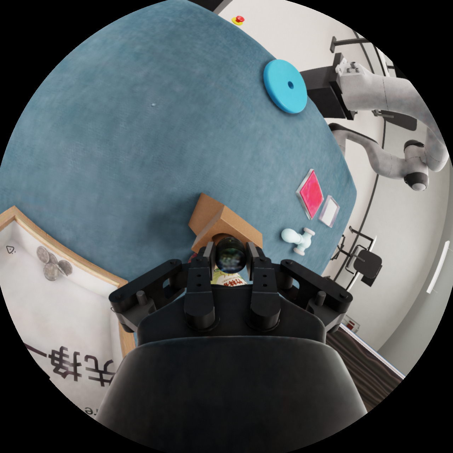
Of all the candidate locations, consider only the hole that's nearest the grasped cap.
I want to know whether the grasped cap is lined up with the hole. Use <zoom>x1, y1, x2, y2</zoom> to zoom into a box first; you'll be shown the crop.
<zoom>190, 190, 290, 290</zoom>
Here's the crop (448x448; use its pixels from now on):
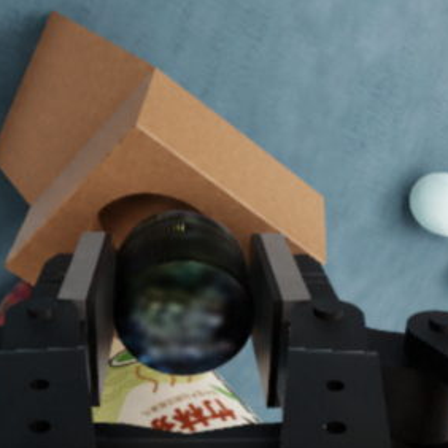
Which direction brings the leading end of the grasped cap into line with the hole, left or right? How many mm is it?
6.4 mm left
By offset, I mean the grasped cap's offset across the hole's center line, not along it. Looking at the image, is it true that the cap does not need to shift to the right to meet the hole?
Yes
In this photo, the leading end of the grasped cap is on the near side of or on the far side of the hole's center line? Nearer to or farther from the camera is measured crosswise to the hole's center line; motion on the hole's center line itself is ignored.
near side
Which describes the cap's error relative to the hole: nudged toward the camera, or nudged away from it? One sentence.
It's nudged toward the camera.
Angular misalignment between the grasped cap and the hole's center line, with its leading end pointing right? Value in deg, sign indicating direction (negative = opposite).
-7
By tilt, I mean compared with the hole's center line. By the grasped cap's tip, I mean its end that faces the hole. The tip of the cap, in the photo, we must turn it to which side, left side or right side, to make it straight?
right
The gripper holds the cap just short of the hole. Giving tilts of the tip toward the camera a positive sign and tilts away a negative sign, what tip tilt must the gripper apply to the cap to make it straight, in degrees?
+12°
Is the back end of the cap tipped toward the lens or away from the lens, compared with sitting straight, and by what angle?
Toward the lens, 12°
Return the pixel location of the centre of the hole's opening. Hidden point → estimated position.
(155, 251)
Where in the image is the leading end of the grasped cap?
(181, 267)
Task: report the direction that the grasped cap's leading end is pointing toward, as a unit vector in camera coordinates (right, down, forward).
[-0.01, -0.42, 0.91]
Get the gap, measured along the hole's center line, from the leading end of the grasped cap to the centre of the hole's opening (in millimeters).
6.9
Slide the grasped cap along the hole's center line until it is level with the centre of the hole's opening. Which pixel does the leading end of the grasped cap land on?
(184, 247)
